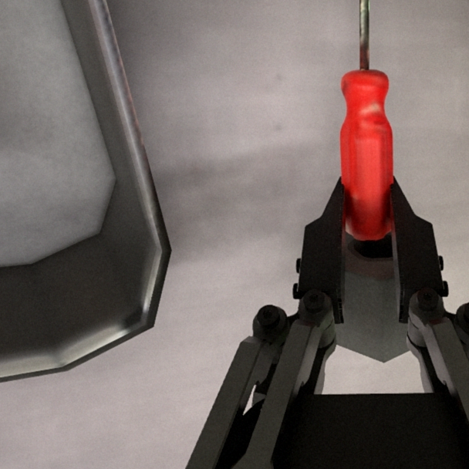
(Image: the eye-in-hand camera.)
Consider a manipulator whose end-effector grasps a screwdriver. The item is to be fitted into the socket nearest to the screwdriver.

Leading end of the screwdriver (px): (368, 234)
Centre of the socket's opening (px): (378, 245)
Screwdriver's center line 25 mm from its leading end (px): (367, 178)
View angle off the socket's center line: 61.7 degrees
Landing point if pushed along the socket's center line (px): (369, 252)
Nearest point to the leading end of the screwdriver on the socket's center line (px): (378, 228)
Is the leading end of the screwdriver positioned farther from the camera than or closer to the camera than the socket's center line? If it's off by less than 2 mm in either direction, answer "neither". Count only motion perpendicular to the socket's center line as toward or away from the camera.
Closer
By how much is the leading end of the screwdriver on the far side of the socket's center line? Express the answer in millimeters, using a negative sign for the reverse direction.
-5.7
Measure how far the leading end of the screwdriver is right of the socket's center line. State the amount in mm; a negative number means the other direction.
-4.1
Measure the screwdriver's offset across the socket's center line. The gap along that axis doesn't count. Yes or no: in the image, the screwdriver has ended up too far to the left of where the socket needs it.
Yes
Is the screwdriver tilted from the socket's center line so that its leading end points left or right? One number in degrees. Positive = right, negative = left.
-0.2
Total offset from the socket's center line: 7.0 mm
